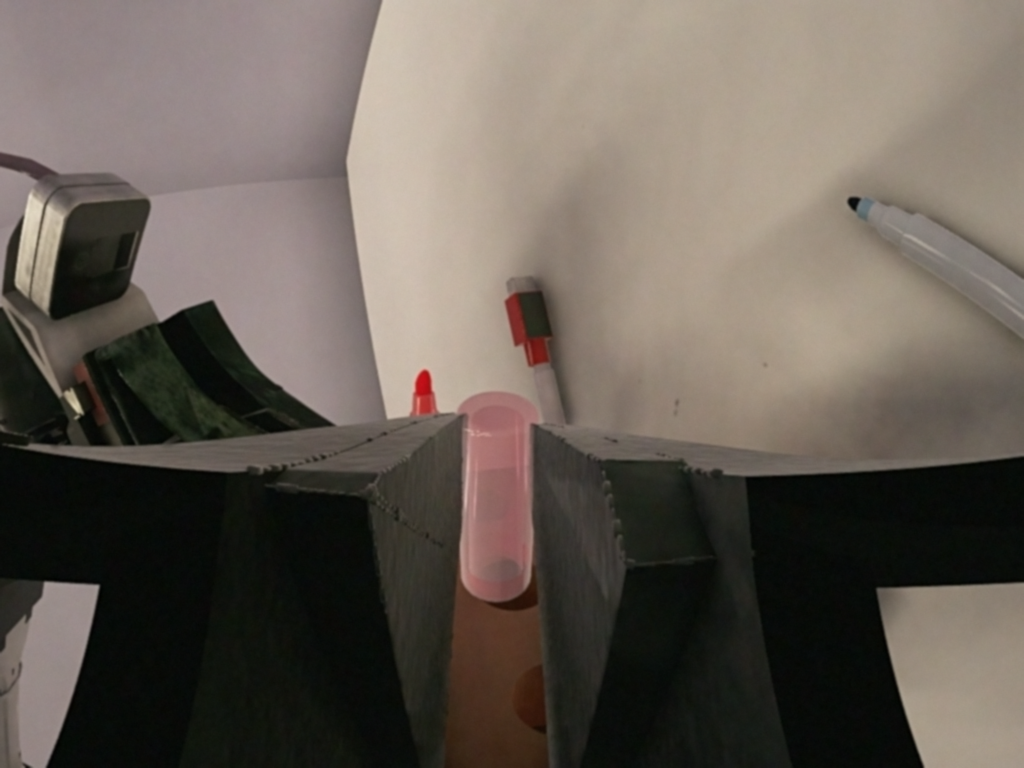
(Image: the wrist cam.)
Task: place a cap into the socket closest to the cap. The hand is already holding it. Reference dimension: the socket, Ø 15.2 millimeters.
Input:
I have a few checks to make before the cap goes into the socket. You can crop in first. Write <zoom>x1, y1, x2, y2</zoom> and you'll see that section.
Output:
<zoom>290, 360, 680, 750</zoom>
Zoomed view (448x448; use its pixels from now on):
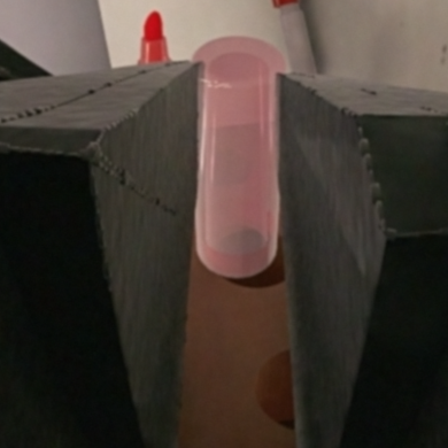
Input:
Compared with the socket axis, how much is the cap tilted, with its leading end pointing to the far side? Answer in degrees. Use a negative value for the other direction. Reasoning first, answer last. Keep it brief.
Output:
If it were straight, the cap would be seen about 47° from end-on
It's seen about 39° from end-on
Its tail end leans 47 - 39 = 8° to the near side, so its leading end points to the far side
Answer: 8
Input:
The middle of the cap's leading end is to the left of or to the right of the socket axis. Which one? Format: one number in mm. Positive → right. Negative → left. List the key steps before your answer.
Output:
Leading end at (236, 246), socket at (255, 257)
Gap along the axis ≈ 2.6 mm
Pushed straight in, it lands at (236, 257)
Its miss has a component of 19.1 px left
Scale that way ≈ 5.67 px/mm
Offset = 19.1 / 5.67 = 3.4 mm
Answer: -3.4
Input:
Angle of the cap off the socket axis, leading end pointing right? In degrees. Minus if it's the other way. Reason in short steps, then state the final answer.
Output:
Leading end at (236, 246)
30 mm back along its center line: (237, 110)
If it were straight, that would be at (239, 96)
The difference has a component of 0.6 px left
At about 6.98 px/mm, that's 0.6 / 6.98 = 0.1 mm
Its tail end leans asin(0.1 / 30) = 0° that way
Answer: 0
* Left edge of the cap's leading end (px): (196, 245)
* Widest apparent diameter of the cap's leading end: 79 px
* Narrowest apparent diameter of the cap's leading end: 60 px
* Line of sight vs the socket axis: 46°
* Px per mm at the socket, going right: 5.7
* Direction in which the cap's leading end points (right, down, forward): [-0.03, 0.88, 0.48]
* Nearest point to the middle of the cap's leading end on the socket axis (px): (256, 246)
